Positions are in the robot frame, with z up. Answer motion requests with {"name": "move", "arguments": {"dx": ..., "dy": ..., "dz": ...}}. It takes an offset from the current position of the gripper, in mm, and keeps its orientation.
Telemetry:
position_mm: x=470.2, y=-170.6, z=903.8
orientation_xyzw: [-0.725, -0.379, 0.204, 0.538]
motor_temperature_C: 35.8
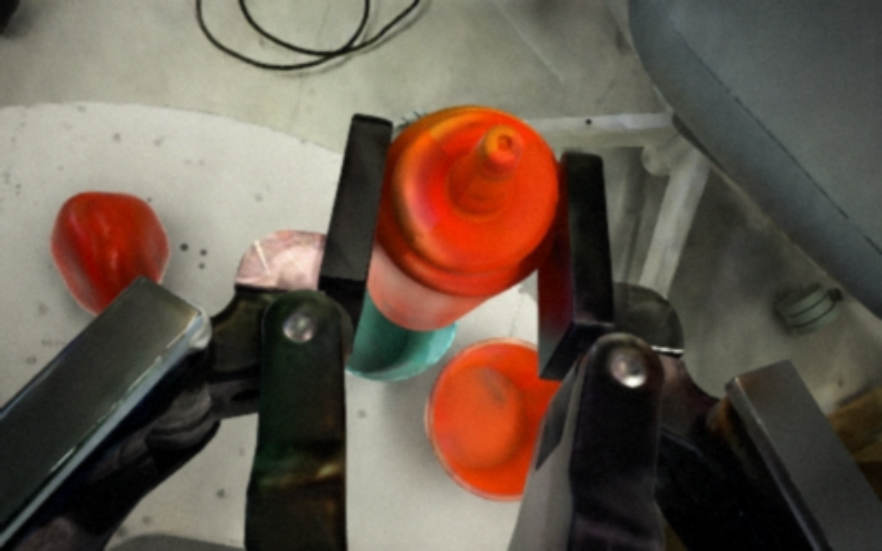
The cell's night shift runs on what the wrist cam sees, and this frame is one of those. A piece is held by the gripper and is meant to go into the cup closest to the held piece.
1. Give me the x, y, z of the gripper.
x=470.2, y=-170.6, z=903.8
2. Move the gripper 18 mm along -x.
{"name": "move", "arguments": {"dx": -18.0, "dy": 0.0, "dz": 0.0}}
